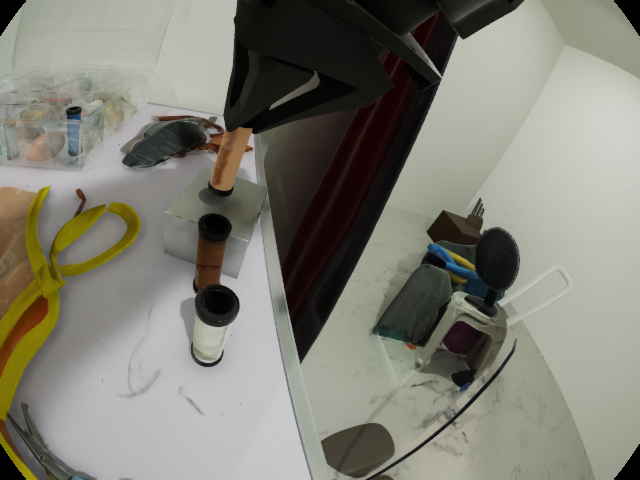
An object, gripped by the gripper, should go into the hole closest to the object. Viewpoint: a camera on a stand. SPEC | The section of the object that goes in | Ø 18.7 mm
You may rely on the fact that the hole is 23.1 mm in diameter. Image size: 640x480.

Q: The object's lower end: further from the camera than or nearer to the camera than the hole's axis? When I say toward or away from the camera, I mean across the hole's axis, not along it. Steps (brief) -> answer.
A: Lower end at [219, 190], hole at [214, 196]
Gap along the axis ≈ 4.7 mm
Pushed straight in, it lands at [218, 195]
Its miss has a component of 1.7 px further from the camera
Scale that way ≈ 0.78 px/mm
Offset = 1.7 / 0.78 = 2.2 mm
Final answer: further

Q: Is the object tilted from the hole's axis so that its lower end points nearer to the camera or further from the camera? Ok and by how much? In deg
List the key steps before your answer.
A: If it were straight, the object would be seen about 58° from end-on
It's seen about 59° from end-on
Its back end leans 59 - 58 = 1° further from the camera, so its lower end points nearer to the camera
Final answer: nearer, 1 degree

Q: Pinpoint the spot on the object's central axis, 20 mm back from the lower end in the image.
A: [226, 165]

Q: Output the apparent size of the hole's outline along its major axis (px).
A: 32 px

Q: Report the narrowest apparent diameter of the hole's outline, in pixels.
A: 18 px

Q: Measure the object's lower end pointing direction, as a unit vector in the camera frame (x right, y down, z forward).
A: [-0.40, 0.74, 0.54]
